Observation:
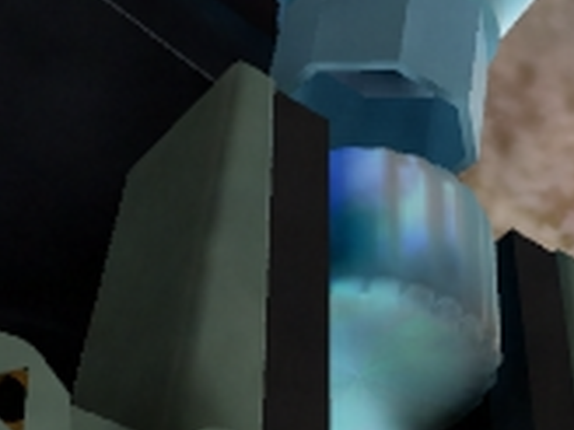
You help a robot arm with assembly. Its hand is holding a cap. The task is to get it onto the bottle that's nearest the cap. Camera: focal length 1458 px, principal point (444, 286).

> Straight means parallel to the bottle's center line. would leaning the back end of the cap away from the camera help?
yes
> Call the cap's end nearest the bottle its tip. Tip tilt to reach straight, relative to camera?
6° toward the camera.
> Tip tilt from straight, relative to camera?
6° away from the camera.
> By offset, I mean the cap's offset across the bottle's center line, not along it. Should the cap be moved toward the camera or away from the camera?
toward the camera
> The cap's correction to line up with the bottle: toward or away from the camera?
Toward
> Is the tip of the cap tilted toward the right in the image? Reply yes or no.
no
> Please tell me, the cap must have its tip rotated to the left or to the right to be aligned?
To the right.
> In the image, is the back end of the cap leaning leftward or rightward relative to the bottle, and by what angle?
Rightward, 7°
